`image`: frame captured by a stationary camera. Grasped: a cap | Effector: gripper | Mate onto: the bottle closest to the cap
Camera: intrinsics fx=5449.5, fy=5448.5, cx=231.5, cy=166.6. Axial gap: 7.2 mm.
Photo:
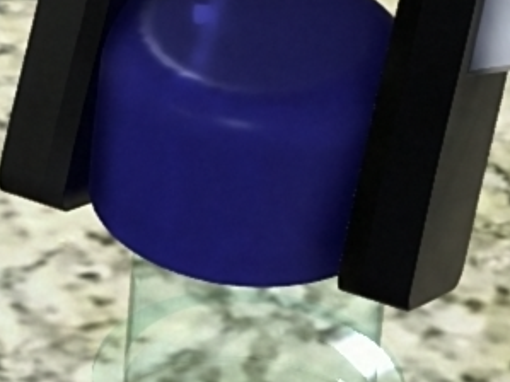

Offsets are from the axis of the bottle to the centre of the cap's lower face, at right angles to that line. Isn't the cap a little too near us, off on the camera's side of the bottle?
No
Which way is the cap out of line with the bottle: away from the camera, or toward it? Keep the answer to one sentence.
It is out of line away from the camera.
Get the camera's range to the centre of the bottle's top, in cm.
54.0 cm
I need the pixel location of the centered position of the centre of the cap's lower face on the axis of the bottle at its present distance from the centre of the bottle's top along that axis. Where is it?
(265, 208)
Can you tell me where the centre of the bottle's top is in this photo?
(259, 269)
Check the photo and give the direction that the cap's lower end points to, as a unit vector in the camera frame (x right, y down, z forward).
[-0.08, 0.82, 0.57]
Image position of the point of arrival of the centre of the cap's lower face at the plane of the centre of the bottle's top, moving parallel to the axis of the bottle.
(240, 256)
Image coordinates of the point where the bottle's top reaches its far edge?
(265, 196)
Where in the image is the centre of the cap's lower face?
(246, 196)
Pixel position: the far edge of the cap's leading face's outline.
(254, 107)
